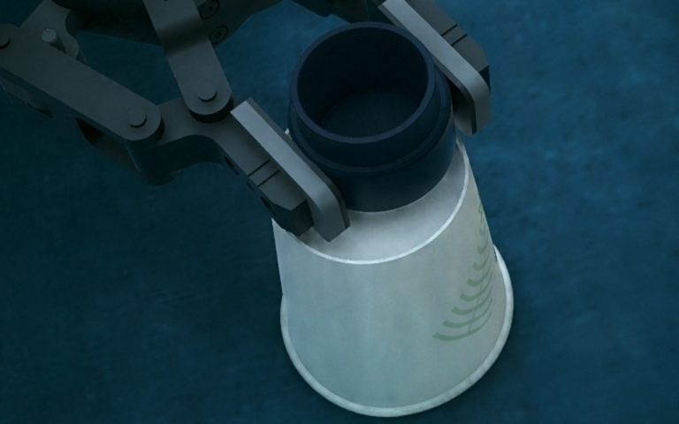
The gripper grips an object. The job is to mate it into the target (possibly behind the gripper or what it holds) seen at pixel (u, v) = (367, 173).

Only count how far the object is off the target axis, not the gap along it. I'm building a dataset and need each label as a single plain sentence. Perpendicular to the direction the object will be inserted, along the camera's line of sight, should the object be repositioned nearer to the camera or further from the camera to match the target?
It should be repositioned nearer to the camera.
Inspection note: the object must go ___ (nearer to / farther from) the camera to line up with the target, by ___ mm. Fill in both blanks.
Nearer to, 4.3 mm
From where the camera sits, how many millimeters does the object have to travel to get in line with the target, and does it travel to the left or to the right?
4.0 mm, to the left
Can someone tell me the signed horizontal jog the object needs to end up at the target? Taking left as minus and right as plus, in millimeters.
-4.0 mm
